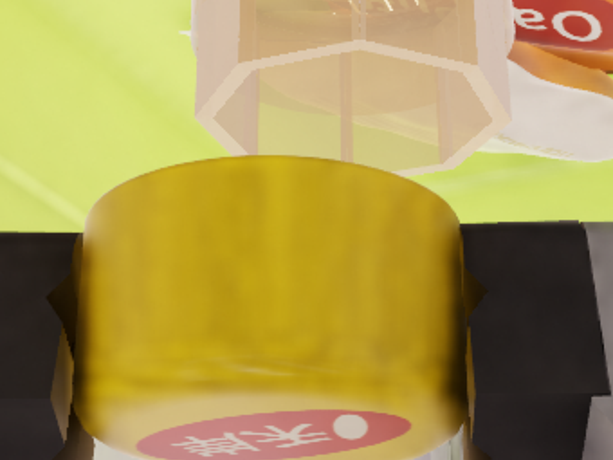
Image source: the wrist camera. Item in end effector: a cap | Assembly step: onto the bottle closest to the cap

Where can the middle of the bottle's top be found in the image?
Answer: (354, 119)

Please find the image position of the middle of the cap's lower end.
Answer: (272, 230)

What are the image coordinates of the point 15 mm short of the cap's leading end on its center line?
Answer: (270, 411)

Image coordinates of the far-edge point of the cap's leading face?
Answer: (276, 294)

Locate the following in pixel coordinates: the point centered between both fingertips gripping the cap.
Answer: (274, 257)

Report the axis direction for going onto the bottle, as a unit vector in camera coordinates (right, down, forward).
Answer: [0.02, -0.85, 0.52]

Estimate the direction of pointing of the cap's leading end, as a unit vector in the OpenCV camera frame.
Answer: [0.01, -0.86, 0.50]

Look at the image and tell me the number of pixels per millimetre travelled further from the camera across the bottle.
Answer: 5.7

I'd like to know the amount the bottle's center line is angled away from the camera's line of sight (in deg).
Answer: 63 degrees

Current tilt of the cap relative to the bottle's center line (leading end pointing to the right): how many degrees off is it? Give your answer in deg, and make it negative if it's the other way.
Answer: 0

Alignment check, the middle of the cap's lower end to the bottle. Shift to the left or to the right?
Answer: Right

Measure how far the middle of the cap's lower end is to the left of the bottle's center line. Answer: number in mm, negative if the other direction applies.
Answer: 6.7

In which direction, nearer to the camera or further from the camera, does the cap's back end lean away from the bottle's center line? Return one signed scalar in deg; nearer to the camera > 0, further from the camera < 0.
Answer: -1

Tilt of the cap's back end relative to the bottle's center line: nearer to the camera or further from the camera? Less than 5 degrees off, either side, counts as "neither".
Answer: neither

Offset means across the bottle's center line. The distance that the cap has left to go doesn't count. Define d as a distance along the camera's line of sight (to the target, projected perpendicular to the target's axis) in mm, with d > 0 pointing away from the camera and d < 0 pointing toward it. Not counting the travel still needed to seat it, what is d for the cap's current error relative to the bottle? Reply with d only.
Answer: 6.7

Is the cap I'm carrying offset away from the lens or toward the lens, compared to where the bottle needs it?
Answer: It's offset away from the lens.
